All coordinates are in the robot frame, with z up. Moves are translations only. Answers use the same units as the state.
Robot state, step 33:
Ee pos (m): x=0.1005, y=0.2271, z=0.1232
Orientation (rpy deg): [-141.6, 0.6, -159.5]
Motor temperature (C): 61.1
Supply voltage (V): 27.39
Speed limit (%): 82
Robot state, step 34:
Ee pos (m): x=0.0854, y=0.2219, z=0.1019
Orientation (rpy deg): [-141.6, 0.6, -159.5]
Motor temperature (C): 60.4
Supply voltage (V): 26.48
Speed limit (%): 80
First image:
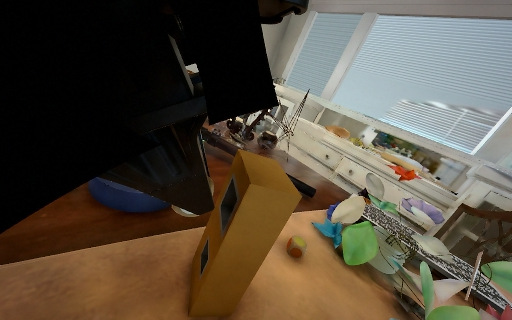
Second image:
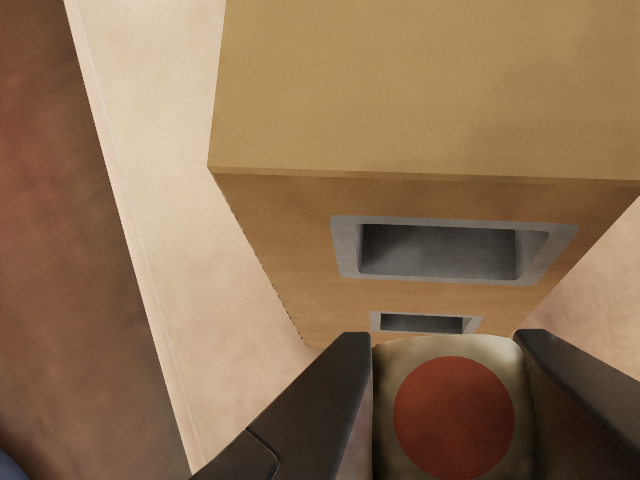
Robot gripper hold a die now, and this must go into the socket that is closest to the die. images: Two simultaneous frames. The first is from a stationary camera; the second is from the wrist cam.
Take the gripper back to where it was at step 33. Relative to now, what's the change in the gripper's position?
x=0.0151, y=0.0052, z=0.0213
